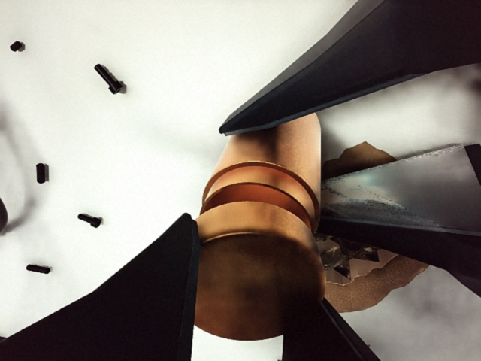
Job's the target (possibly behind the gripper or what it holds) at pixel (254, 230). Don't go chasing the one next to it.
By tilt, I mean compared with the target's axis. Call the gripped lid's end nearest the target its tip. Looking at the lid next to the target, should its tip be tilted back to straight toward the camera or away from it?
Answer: Its tip should be tilted back toward the camera.
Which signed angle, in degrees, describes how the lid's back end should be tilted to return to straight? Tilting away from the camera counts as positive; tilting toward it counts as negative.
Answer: +6°
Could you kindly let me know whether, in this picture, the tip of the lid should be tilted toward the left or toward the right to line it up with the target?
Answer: The tip should be tilted toward the right.
